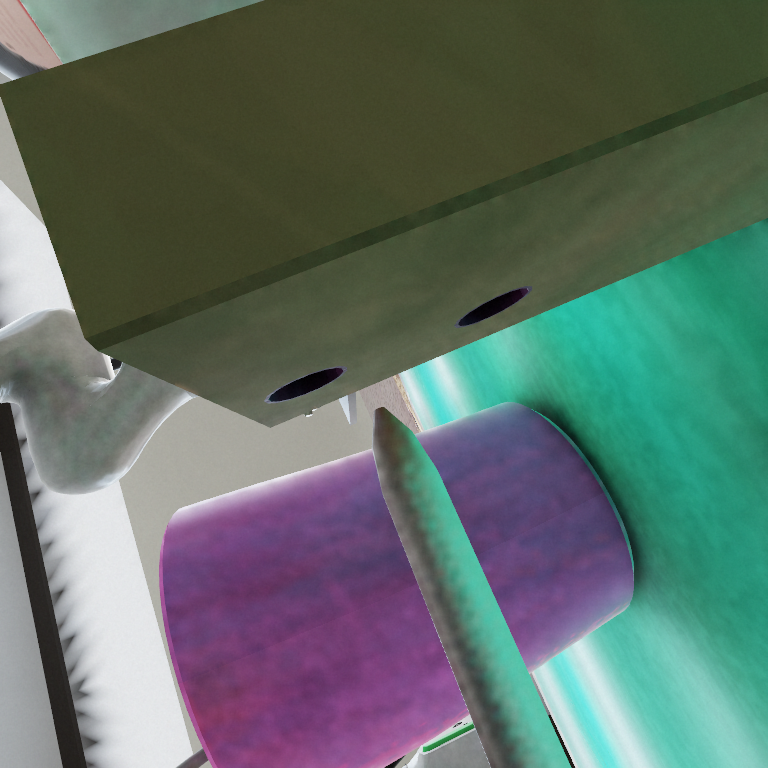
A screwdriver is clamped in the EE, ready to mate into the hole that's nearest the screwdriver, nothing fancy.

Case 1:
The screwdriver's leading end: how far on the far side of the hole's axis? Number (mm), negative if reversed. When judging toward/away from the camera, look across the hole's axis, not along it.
-3
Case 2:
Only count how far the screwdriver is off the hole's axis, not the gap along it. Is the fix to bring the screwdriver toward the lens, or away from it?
Away from the lens, 3 mm.
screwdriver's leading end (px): (379, 409)
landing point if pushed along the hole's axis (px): (356, 358)
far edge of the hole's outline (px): (311, 391)
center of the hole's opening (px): (306, 385)
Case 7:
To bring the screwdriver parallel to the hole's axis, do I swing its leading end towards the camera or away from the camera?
towards
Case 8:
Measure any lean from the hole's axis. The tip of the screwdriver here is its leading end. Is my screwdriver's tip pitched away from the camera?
Yes.
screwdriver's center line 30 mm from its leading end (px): (518, 741)
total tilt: 13°
